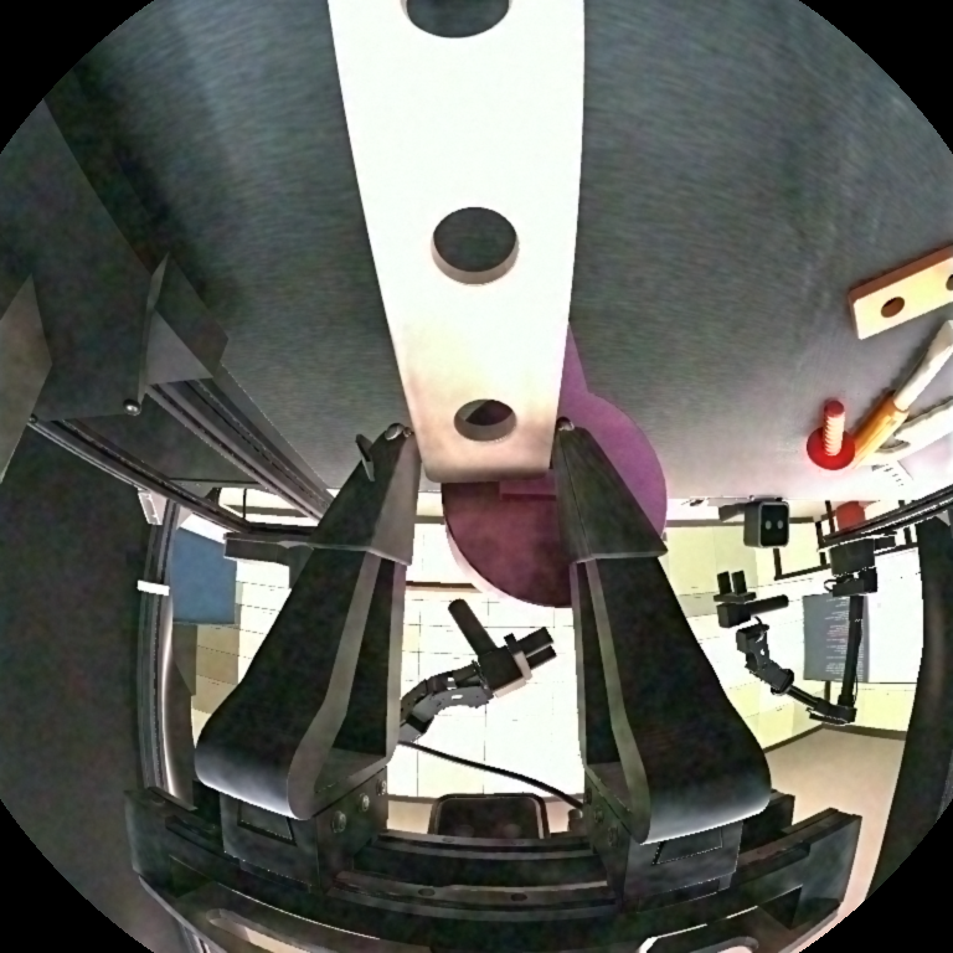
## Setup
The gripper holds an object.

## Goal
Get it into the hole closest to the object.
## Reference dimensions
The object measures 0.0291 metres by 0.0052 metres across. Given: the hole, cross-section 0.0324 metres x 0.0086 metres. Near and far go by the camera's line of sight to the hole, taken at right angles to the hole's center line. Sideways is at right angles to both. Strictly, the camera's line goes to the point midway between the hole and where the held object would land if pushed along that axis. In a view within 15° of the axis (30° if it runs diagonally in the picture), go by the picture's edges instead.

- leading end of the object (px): (487, 473)
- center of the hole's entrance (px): (562, 485)
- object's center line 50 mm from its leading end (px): (476, 284)
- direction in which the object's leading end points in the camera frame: [0.05, 0.58, 0.81]
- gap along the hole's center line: 3 mm
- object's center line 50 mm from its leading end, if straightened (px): (515, 343)
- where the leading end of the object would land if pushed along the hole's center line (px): (486, 477)
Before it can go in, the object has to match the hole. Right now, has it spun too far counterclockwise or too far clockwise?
counterclockwise
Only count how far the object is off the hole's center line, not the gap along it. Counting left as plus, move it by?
-18 mm
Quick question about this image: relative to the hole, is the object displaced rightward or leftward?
It's displaced leftward.
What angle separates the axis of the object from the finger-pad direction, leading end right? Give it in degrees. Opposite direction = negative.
-2
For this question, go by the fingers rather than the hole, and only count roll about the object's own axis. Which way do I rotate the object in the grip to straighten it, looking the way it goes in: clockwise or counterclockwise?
clockwise
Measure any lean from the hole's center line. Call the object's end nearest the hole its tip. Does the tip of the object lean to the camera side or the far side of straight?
It leans to the camera side, by 12°.
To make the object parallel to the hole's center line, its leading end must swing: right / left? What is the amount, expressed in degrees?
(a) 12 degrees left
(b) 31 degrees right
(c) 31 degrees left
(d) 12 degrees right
a
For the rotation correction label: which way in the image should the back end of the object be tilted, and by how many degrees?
Right, 12°
